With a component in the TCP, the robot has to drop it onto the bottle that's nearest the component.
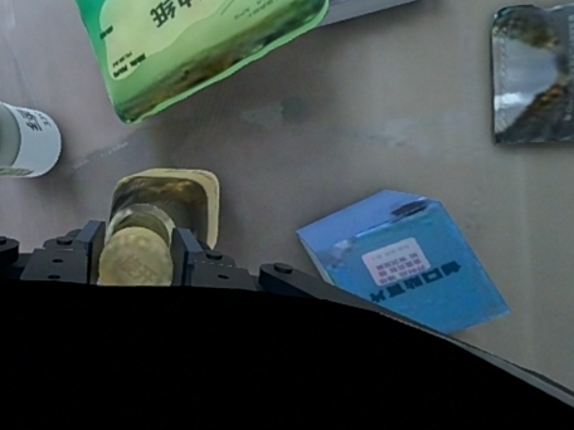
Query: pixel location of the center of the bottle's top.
(134, 246)
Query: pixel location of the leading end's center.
(135, 259)
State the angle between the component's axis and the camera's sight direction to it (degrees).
19
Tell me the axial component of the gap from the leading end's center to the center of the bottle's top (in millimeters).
4.8
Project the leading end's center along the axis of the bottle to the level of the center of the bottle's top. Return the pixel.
(138, 256)
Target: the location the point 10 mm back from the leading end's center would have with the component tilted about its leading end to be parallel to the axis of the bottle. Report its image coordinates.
(129, 265)
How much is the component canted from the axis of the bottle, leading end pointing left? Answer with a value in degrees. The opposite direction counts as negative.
14
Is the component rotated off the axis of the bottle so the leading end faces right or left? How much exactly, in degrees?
14 degrees left
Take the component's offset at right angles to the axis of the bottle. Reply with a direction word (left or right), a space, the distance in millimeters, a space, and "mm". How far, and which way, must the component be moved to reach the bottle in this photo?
left 2.1 mm
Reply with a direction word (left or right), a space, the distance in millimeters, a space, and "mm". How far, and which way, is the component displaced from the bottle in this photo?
right 2.1 mm
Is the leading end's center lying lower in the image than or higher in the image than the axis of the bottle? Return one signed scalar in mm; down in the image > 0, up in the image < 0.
4.4
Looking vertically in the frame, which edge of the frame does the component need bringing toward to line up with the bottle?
The top edge
